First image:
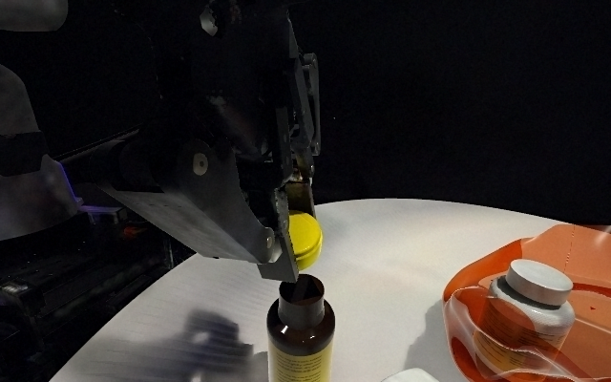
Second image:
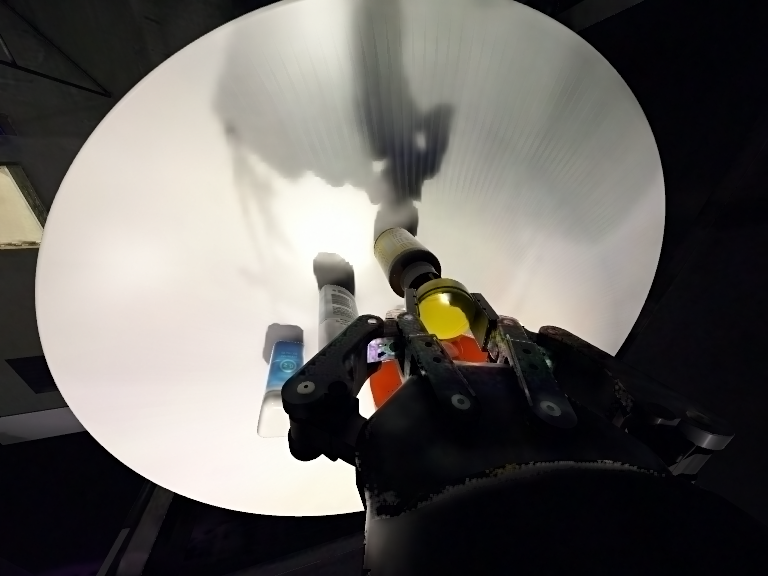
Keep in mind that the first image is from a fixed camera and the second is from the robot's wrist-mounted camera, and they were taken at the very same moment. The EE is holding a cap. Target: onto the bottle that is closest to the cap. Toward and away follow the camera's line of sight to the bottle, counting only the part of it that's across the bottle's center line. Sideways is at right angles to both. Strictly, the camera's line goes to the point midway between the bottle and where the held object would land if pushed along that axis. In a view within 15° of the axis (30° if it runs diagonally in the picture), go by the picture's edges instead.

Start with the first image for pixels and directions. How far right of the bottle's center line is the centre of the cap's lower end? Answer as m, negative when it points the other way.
-0.0083
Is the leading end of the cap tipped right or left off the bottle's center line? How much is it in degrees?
right, 2°
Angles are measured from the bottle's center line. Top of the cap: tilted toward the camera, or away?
Toward
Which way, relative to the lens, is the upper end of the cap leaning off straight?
Toward the lens
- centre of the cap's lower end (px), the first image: (289, 246)
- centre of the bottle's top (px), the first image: (301, 288)
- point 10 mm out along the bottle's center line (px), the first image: (302, 276)
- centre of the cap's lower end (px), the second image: (440, 303)
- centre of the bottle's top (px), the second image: (426, 289)
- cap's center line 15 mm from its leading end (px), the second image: (444, 317)
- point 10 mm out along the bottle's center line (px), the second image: (430, 295)
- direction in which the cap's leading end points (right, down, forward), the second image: [0.04, -0.51, 0.86]
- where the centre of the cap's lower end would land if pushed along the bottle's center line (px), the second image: (423, 281)
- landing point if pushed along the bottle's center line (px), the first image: (289, 289)
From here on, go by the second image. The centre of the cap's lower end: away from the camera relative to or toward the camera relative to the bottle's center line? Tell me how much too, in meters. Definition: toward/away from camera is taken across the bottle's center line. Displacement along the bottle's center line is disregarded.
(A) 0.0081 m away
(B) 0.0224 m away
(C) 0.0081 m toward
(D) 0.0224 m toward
C
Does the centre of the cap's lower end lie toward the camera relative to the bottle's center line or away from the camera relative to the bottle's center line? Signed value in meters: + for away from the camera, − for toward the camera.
-0.0081
